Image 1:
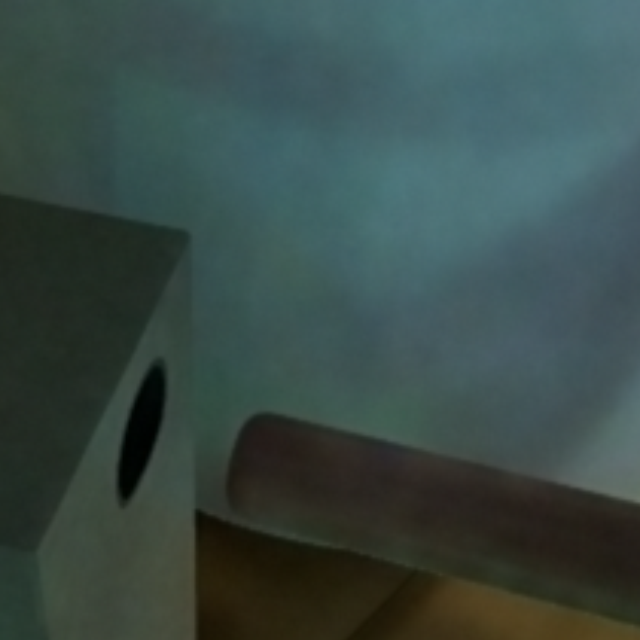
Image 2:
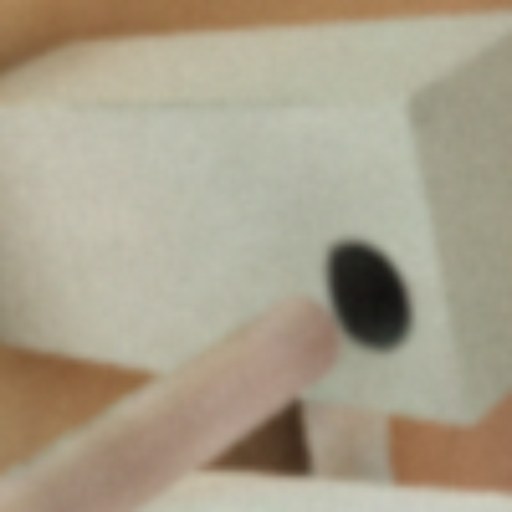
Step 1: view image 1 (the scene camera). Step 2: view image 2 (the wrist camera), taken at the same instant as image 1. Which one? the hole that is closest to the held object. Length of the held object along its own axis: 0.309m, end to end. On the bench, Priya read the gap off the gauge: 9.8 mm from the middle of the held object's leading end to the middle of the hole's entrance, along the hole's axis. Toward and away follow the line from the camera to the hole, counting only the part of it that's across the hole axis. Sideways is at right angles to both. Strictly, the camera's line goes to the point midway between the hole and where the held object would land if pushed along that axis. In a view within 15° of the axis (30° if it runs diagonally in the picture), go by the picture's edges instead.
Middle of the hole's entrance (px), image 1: x=142, y=432
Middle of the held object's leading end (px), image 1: x=230, y=459
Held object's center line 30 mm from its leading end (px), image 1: x=522, y=530
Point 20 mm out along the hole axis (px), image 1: x=328, y=477
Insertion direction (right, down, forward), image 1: [-0.95, -0.19, 0.25]
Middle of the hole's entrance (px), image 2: x=366, y=295
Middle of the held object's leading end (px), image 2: x=318, y=324
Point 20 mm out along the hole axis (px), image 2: x=271, y=364
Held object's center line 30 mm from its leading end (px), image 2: x=150, y=445
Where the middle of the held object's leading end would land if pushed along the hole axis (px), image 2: x=363, y=292
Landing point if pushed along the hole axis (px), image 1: x=141, y=438

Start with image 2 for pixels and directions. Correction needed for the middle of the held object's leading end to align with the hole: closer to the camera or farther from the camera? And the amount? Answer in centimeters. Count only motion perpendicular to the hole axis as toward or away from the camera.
0.0 cm

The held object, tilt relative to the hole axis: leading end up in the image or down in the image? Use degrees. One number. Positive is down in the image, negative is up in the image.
-1

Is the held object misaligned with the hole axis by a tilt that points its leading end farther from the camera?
No

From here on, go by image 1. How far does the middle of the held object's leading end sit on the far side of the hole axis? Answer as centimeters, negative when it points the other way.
0.0

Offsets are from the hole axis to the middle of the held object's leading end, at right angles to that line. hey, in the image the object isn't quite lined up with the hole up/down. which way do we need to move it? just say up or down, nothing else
up
